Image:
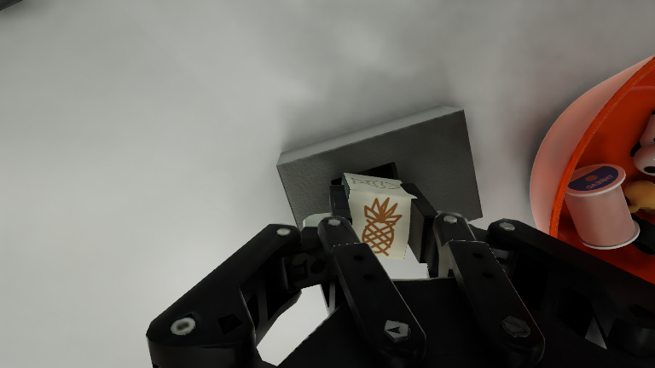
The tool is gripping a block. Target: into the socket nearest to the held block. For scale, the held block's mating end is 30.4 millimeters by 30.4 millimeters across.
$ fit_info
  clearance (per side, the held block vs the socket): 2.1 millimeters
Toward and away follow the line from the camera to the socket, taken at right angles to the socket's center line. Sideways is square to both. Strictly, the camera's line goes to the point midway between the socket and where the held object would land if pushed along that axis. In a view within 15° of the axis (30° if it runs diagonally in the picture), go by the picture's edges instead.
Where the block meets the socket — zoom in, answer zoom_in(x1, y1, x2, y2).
zoom_in(300, 110, 460, 270)
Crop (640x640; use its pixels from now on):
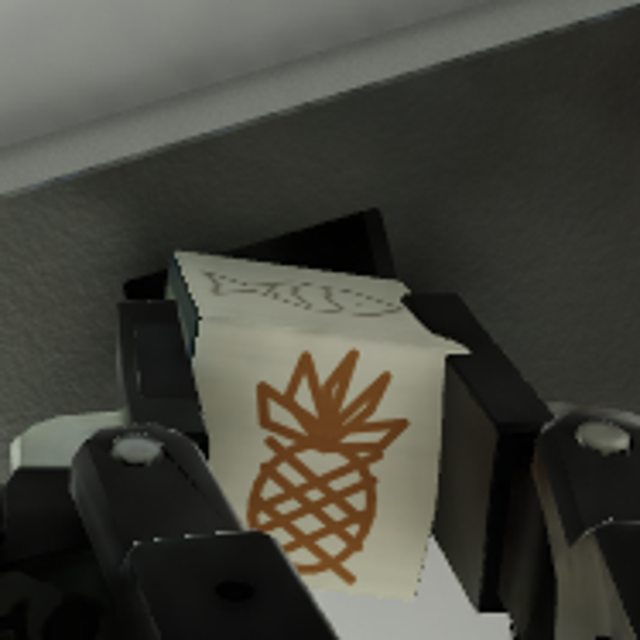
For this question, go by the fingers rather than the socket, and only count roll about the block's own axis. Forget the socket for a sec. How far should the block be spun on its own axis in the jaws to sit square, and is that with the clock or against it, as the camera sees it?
8 degrees against the clock
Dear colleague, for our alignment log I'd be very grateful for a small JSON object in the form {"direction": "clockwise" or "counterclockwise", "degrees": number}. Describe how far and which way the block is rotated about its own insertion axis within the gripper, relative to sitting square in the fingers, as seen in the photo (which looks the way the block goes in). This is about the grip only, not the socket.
{"direction": "clockwise", "degrees": 8}
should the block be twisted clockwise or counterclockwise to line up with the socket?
counterclockwise
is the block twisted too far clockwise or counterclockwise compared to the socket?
clockwise
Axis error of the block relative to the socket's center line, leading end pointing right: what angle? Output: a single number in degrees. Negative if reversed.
0
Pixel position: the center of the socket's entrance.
(282, 366)
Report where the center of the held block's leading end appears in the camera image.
(266, 375)
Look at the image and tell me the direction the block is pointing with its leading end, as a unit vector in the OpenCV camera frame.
[-0.06, -0.26, 0.96]
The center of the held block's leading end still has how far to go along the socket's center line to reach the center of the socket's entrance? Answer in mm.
1.1 mm
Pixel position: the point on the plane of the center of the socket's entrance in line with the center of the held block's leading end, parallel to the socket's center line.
(265, 373)
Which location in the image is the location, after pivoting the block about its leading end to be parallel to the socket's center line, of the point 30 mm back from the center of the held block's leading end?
(311, 465)
